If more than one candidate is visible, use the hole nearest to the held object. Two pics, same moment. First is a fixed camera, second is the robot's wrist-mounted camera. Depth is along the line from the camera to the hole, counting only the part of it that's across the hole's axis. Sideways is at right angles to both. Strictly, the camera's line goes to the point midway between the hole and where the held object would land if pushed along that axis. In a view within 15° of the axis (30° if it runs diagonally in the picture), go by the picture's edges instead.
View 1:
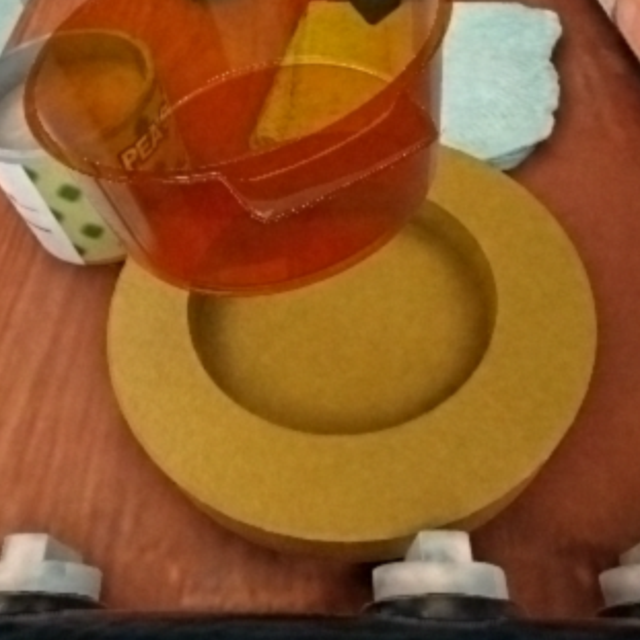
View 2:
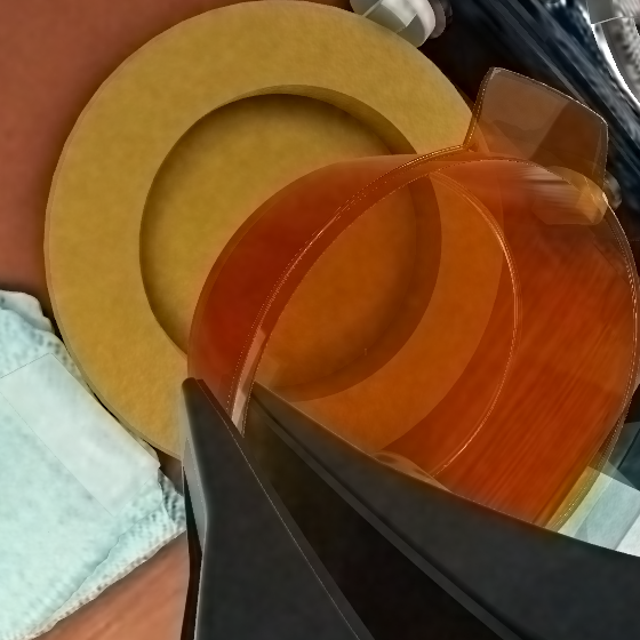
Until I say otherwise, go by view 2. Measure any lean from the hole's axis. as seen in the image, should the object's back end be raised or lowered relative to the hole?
it should be raised.
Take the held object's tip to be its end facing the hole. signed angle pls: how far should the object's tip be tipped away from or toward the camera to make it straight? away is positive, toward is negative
+4°
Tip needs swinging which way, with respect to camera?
Away from the camera.
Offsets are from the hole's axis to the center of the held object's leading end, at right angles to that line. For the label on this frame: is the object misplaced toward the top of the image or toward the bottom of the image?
Bottom
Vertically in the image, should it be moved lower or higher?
Higher
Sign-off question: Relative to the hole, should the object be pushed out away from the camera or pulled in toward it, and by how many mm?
In toward the camera, 10.5 mm
